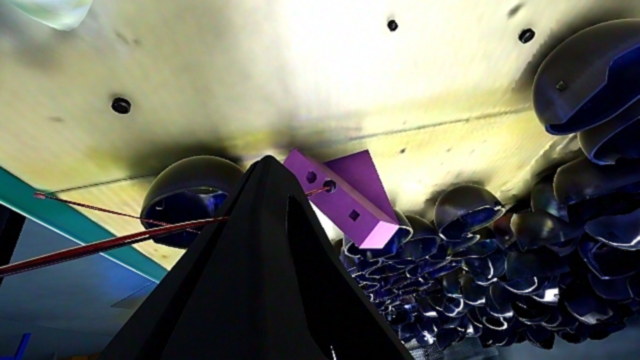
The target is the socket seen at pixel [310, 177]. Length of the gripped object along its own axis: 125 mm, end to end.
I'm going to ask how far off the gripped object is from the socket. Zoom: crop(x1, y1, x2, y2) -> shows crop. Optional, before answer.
crop(260, 120, 400, 260)
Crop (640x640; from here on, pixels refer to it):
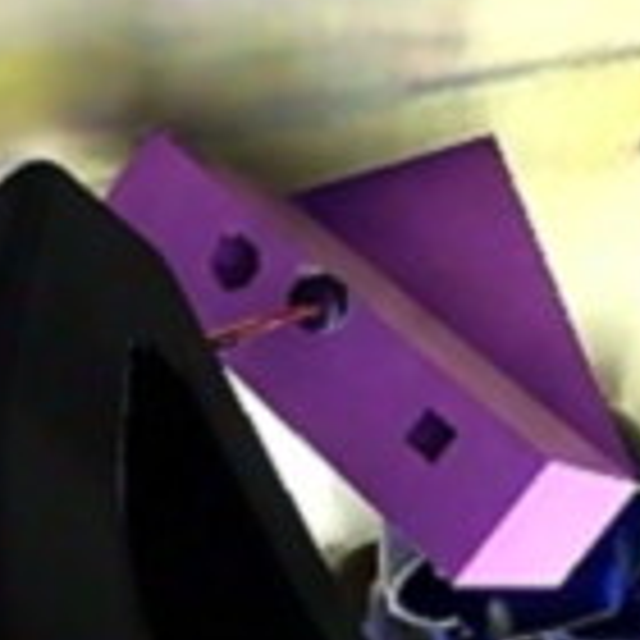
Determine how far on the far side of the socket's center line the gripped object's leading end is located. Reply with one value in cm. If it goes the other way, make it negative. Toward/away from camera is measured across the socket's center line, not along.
-2.2
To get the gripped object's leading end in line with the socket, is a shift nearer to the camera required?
no
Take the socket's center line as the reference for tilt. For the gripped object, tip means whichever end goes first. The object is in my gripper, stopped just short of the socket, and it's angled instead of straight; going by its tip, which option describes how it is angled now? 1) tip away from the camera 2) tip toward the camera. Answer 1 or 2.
1
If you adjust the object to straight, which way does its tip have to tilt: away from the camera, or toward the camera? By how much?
Toward the camera, 16.8 degrees
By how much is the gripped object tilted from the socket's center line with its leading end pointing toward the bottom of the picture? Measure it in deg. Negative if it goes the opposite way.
-9.1
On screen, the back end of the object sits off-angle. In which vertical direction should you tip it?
Up
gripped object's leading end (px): (325, 297)
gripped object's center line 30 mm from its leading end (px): (236, 322)
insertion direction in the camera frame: [0.47, 0.20, 0.86]
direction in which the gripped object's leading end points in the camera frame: [0.28, -0.05, 0.96]
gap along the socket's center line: 1.5 cm
